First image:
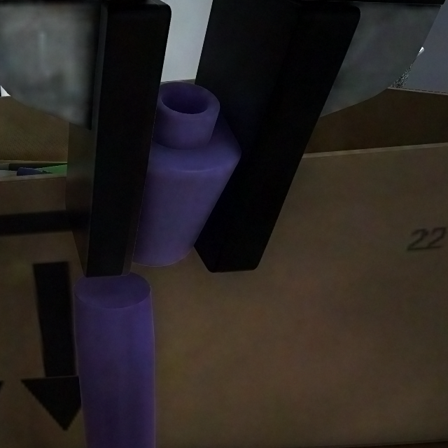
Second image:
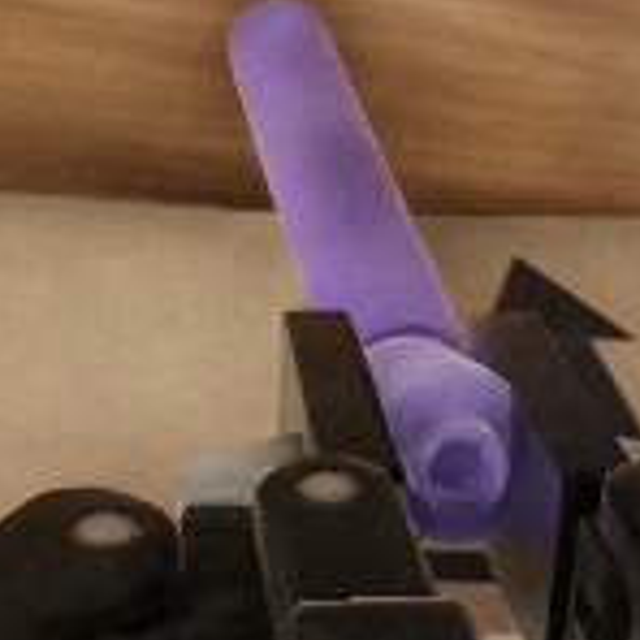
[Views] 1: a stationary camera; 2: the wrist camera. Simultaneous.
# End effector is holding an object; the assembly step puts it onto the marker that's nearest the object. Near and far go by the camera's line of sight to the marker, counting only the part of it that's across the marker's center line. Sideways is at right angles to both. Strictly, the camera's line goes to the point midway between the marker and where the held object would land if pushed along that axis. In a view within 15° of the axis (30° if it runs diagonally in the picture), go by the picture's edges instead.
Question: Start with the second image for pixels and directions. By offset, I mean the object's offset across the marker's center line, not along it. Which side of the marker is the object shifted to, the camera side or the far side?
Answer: The camera side, 9.5 mm.
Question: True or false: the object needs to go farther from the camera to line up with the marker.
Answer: True
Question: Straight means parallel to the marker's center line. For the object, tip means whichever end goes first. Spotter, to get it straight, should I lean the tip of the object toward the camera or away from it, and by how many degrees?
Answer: Toward the camera, 25°
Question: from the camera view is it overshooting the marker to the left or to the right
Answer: to the left
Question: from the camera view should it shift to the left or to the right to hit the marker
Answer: to the right
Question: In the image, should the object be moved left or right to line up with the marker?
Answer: Right
